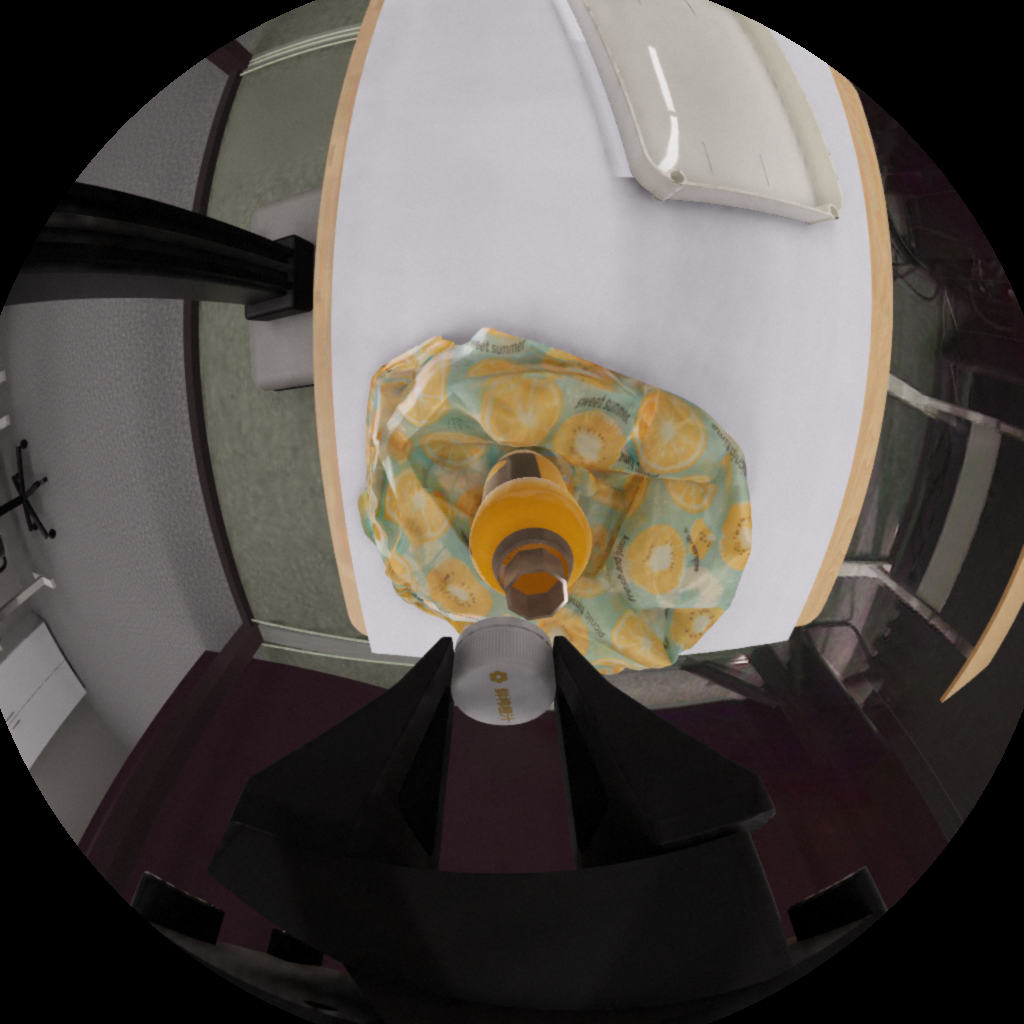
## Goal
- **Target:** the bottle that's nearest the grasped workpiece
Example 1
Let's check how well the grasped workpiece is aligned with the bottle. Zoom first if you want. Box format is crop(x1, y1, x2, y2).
crop(410, 520, 630, 740)
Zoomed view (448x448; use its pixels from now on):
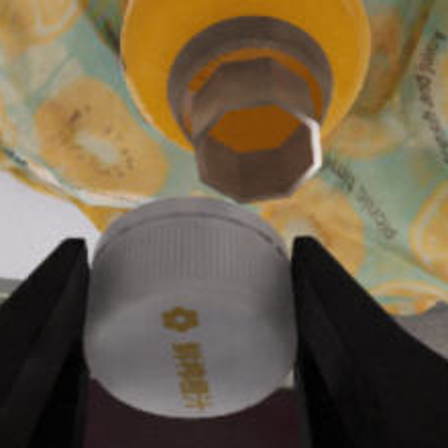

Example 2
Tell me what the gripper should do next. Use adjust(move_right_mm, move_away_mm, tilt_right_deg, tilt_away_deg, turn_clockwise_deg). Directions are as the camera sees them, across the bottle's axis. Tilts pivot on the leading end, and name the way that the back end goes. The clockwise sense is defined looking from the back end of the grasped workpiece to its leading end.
adjust(12.6, 0.9, 0, -1, 0)
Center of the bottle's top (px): (258, 153)
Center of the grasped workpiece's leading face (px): (191, 269)
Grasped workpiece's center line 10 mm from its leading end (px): (190, 316)
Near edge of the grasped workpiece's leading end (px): (184, 194)
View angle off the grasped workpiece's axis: 45 deg
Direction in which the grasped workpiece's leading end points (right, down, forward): [-0.01, -0.40, 0.92]
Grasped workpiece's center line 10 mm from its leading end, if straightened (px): (190, 315)
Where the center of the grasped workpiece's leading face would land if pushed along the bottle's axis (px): (192, 153)
